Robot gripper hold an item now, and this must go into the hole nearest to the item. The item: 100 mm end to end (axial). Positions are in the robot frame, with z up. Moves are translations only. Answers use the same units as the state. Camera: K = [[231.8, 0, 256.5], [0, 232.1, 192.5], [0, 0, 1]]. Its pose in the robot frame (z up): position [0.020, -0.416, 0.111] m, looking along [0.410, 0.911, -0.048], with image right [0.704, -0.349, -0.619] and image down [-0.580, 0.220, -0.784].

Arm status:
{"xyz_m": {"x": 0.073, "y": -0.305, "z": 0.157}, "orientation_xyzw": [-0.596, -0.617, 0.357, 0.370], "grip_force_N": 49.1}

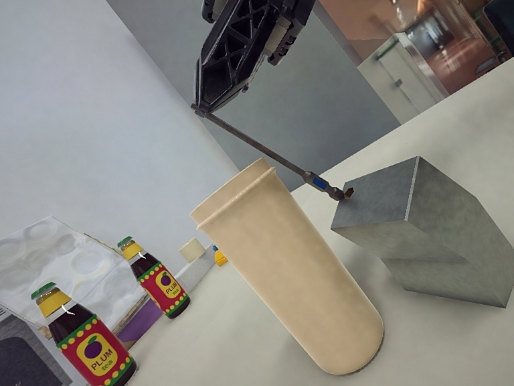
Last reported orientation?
[-0.596, -0.617, 0.357, 0.370]
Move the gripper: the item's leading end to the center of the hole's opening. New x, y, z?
{"x": 0.075, "y": -0.311, "z": 0.157}
